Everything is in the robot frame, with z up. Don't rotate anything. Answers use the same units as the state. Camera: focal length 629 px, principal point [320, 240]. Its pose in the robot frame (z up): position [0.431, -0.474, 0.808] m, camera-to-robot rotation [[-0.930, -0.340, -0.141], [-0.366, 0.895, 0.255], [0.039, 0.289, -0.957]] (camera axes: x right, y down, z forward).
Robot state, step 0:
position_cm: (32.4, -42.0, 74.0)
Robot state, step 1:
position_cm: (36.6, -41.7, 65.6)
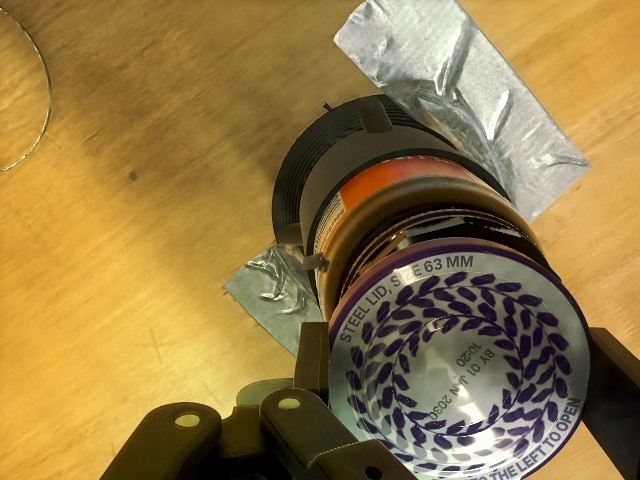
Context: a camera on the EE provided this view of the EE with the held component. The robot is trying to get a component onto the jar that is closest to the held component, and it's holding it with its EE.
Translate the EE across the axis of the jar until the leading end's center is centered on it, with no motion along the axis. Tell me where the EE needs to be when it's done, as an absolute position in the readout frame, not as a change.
(36.5, -42.3, 65.6)
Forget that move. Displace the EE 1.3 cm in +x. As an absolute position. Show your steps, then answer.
Now at (36.6, -41.7, 65.6)
Move by (1.3, 0.0, 0.0)
x: 36.6 + 1.3 = 37.9
y: -41.7 + 0.0 = -41.7
z: 65.6 + 0.0 = 65.6
So: (37.9, -41.7, 65.6)
